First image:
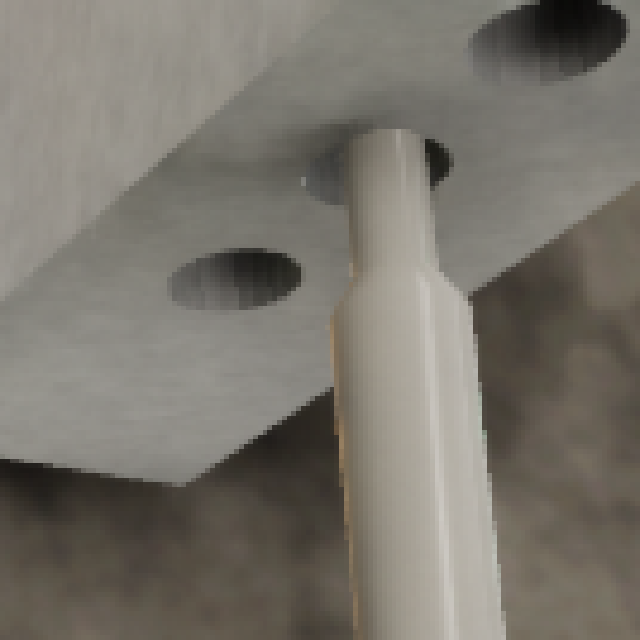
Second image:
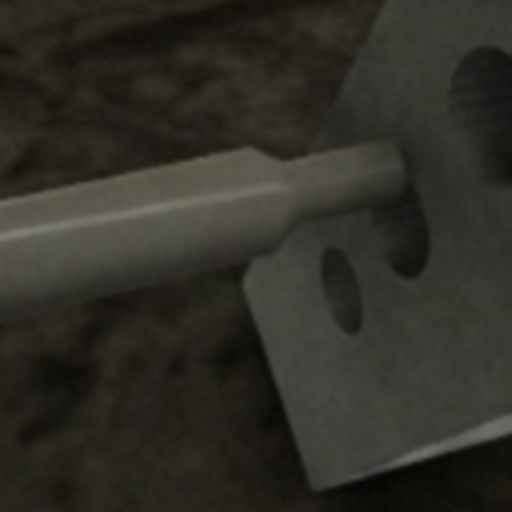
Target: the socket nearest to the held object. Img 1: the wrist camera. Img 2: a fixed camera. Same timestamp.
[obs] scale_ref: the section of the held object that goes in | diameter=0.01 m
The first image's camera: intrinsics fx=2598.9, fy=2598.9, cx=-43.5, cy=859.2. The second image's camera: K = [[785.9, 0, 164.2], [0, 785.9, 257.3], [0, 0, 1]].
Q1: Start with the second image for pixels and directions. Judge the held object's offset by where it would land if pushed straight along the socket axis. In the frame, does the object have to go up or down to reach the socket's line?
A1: It has to go down in the frame.
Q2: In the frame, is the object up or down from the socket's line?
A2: It's up from the line in the frame.
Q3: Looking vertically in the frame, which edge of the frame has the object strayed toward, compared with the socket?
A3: The top edge
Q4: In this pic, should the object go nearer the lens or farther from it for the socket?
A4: Farther
